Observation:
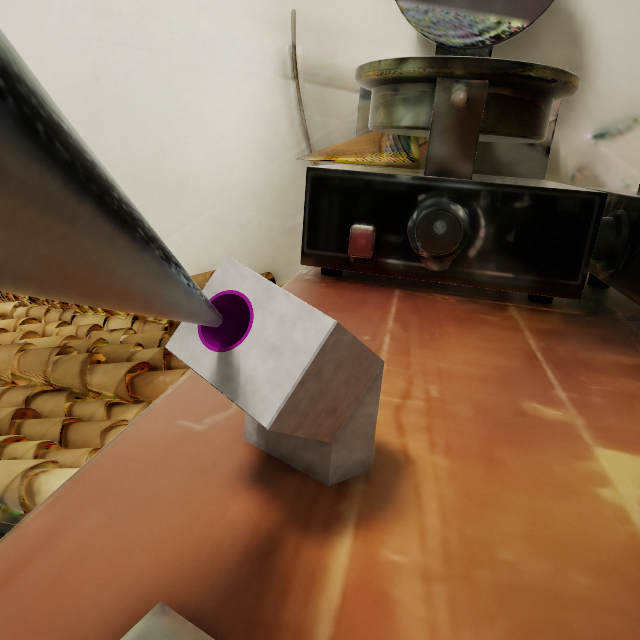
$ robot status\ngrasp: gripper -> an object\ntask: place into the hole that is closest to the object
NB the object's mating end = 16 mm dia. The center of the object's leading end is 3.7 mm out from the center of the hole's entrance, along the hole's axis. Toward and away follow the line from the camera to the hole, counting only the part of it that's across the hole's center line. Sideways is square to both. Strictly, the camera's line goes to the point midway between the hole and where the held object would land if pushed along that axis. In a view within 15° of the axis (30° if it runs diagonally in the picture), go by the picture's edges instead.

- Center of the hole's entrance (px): (224, 320)
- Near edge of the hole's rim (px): (246, 331)
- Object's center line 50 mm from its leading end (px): (91, 247)
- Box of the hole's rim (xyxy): [200, 293, 250, 348]
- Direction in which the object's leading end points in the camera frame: [0.35, 0.32, 0.88]
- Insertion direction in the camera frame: [0.37, 0.29, 0.88]
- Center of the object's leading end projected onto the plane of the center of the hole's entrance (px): (226, 326)

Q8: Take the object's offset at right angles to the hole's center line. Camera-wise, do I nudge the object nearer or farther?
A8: farther

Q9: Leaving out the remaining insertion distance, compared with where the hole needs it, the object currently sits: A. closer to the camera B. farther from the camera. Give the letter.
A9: A

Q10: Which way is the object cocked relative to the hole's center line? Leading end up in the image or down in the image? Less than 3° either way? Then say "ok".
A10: ok

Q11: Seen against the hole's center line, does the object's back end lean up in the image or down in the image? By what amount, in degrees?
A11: Up, 2°
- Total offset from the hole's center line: 2 mm
